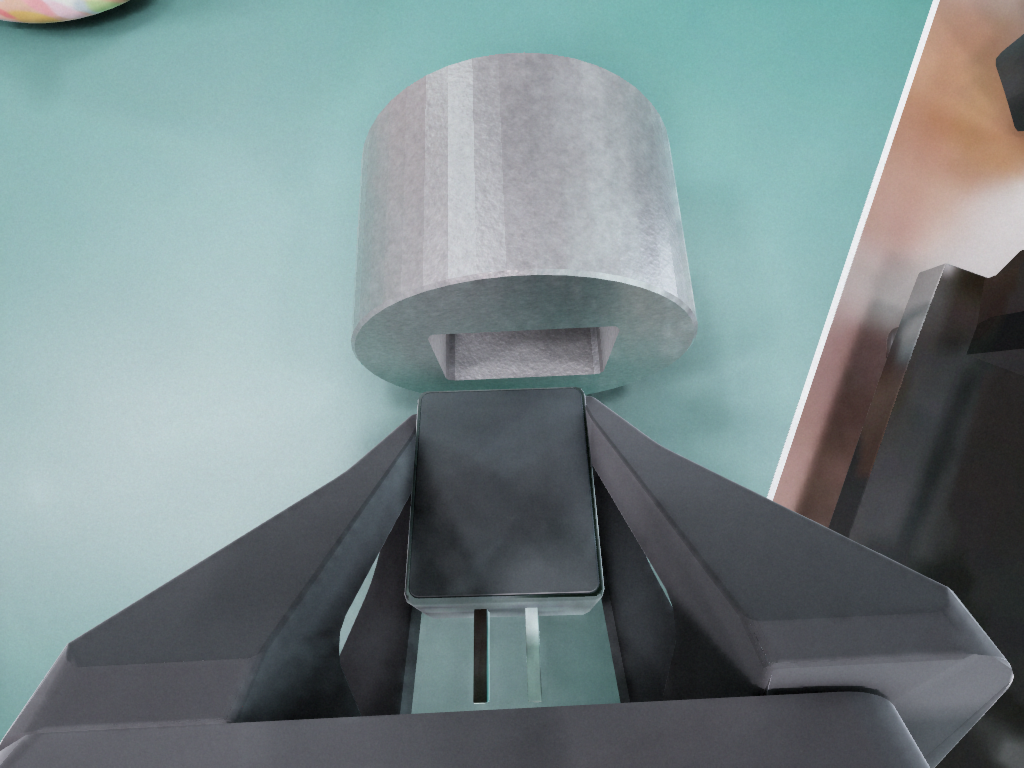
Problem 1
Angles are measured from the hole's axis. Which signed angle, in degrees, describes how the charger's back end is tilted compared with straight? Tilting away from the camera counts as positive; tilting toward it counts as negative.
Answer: -11°
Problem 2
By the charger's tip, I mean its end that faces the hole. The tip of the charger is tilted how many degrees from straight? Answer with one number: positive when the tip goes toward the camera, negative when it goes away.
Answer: -11°
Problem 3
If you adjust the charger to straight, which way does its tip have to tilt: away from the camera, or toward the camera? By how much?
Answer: Toward the camera, 11 degrees
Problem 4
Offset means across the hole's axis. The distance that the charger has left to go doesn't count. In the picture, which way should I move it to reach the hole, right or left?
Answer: right
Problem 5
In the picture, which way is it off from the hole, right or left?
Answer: left
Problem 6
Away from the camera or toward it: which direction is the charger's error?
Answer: Away from the camera.
